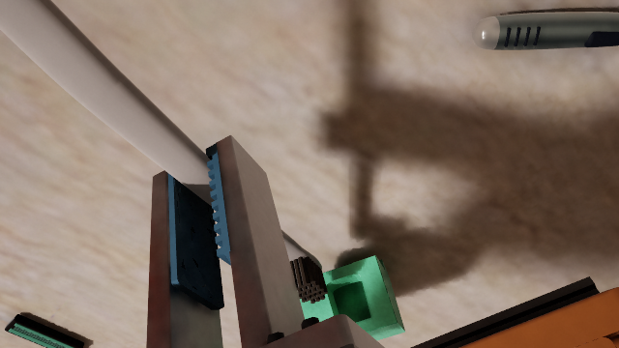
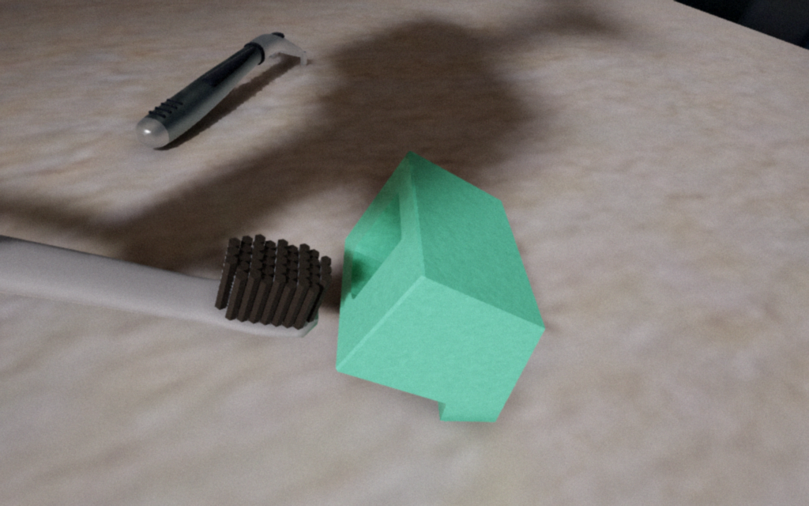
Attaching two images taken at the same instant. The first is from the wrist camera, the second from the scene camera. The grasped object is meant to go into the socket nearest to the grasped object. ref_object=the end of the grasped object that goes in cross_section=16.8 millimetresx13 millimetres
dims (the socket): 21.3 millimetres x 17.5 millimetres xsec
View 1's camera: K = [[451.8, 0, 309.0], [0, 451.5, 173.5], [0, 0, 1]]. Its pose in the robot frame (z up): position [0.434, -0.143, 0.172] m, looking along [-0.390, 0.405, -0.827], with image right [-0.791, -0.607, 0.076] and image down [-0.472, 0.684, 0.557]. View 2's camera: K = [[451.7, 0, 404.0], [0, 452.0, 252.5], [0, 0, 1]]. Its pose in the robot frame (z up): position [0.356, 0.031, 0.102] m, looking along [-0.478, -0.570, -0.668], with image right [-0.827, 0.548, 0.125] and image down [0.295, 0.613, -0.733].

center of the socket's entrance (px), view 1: (347, 299)
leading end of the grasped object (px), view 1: (316, 286)
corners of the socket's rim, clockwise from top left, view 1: (324, 283), (359, 271), (372, 317), (336, 328)
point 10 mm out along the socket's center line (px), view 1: (342, 295)
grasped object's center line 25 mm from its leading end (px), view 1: (292, 264)
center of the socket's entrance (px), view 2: (374, 246)
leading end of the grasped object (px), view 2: (326, 297)
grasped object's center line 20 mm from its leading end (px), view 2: (224, 280)
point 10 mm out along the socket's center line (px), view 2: (333, 228)
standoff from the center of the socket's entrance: 7 mm
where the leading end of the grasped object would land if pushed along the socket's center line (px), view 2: (354, 307)
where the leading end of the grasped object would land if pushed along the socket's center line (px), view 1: (320, 289)
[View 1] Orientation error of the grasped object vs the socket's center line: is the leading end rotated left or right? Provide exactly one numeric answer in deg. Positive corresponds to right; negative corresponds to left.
+7
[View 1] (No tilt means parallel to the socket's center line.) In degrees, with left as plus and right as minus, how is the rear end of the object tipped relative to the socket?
+7°
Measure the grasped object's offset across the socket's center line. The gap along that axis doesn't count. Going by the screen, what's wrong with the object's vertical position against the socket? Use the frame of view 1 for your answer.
It's high
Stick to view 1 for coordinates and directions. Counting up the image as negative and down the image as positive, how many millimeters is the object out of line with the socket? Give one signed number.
-6 mm
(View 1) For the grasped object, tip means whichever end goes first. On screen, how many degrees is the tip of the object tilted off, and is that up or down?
8°, down
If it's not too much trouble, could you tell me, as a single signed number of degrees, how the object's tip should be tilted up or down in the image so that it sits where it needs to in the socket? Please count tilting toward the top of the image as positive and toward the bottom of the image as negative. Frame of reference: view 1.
+8°
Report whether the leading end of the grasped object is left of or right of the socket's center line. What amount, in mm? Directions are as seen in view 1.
13 mm left
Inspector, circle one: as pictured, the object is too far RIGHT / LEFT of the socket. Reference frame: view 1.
Left
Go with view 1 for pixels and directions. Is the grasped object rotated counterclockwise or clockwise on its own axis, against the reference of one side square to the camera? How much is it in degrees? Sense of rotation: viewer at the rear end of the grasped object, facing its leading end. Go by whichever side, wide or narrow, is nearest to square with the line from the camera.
32° clockwise
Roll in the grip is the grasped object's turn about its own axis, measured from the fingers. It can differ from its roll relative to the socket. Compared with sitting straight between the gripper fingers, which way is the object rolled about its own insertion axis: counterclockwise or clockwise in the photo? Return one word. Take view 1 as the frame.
clockwise
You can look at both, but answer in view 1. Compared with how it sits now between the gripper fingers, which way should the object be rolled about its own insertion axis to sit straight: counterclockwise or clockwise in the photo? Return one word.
counterclockwise
